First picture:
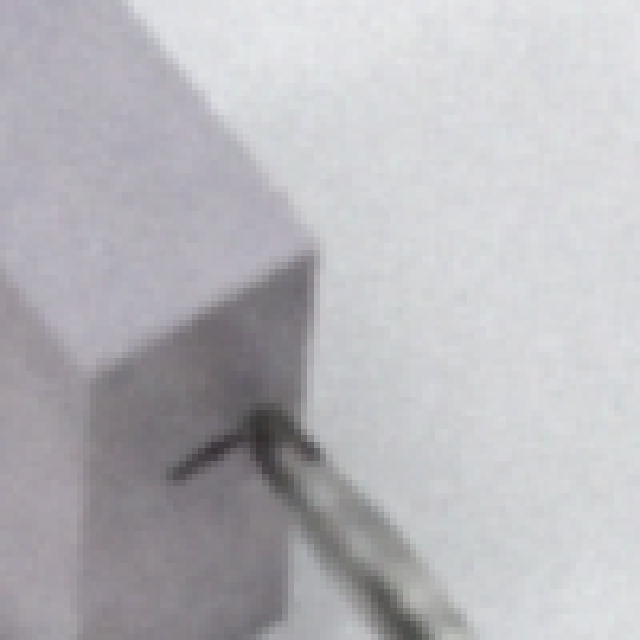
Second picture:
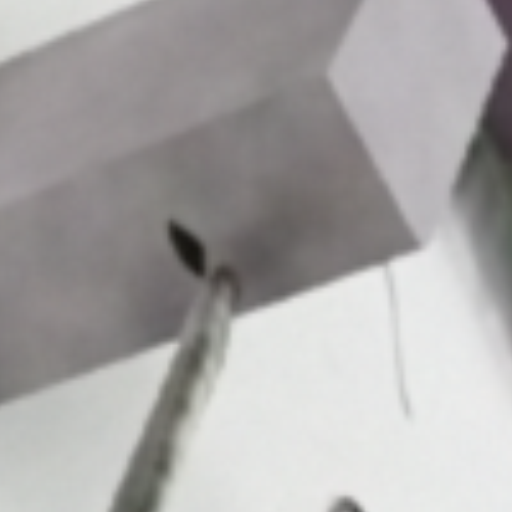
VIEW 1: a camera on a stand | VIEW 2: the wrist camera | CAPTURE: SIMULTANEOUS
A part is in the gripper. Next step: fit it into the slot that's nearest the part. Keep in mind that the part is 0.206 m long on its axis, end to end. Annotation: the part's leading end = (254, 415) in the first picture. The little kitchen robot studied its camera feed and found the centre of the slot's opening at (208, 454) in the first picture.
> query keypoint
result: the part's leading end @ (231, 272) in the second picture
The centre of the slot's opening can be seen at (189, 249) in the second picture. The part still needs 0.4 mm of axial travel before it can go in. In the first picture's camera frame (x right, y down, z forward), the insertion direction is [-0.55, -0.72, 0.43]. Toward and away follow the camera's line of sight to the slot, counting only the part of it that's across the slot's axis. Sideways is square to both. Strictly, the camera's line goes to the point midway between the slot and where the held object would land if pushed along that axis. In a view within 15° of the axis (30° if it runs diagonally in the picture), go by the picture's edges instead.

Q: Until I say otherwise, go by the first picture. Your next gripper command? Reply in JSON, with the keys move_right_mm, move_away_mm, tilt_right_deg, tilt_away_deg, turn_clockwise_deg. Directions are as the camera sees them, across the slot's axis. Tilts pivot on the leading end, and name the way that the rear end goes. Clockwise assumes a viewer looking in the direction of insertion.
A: {"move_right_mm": -3.9, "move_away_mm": 1.3, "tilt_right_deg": 0, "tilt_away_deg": 9, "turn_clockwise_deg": 0}
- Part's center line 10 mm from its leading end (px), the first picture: (336, 519)
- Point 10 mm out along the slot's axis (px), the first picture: (297, 566)
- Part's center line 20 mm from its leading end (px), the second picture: (194, 373)
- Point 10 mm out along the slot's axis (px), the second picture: (158, 308)
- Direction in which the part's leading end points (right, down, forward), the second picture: [0.13, -0.54, 0.83]
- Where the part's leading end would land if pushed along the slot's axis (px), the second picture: (232, 270)
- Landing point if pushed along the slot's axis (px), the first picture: (250, 410)
